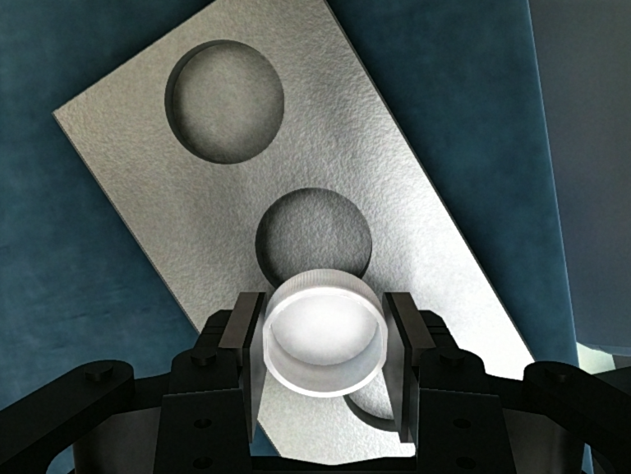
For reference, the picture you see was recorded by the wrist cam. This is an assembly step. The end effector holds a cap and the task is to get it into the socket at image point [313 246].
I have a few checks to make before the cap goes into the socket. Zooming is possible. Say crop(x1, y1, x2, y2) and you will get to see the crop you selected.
crop(150, 134, 490, 474)
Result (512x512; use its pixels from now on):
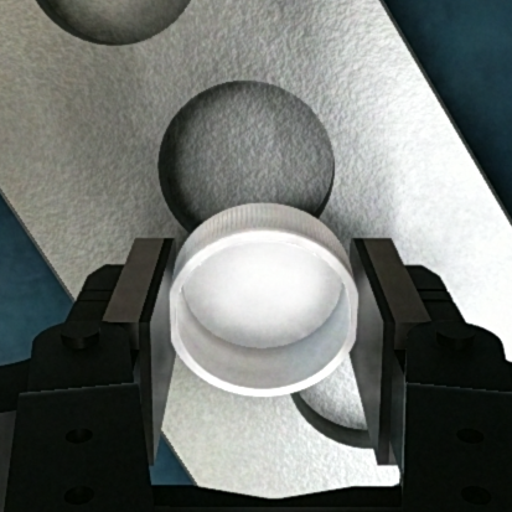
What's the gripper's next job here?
Swing the cap's back end 4° left and 12° up in the image, pivoting on its leading end. Shift the cap 4 mm left and 18 mm up in the image. Then guide it straight in.
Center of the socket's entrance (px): (245, 168)
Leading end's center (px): (262, 276)
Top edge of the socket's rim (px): (245, 80)
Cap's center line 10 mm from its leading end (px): (263, 307)
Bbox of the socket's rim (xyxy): [157, 80, 334, 254]
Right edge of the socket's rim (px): (334, 170)
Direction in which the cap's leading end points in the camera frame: [0.00, -0.39, 0.92]
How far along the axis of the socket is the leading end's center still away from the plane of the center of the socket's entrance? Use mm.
Unclear from nearly end-on: about 7 to 25 mm. A look from the side would help.
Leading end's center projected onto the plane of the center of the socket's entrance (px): (264, 260)
